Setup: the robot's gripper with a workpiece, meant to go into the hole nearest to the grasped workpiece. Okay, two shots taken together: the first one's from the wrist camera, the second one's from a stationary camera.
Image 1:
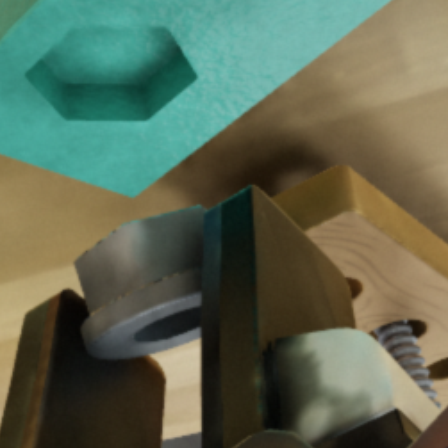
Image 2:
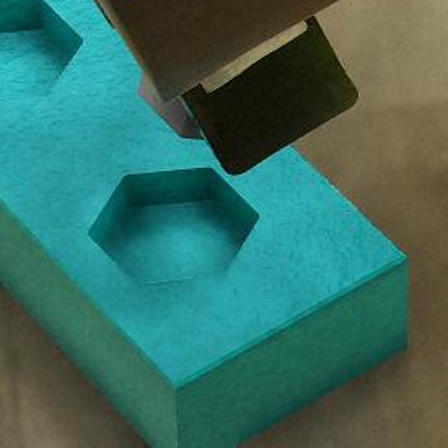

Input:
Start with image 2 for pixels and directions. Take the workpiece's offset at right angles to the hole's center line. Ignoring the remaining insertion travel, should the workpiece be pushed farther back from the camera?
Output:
No.

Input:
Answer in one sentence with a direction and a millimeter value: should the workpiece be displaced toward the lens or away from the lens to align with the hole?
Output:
It should be displaced 0.9 mm toward the lens.

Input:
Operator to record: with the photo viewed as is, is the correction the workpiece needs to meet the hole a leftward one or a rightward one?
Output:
Leftward

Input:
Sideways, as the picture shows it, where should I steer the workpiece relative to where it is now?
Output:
Further left

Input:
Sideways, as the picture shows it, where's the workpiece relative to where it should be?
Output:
Too far right

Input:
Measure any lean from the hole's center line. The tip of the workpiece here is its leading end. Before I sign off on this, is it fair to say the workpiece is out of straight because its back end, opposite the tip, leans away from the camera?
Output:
Yes

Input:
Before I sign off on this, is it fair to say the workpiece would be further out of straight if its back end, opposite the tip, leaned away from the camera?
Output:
Yes

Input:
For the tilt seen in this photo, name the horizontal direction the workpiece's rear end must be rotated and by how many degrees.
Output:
Left, 13°

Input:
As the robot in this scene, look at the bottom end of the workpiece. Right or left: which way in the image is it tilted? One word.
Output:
left

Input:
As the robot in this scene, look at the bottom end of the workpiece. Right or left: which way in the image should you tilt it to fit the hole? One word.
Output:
right
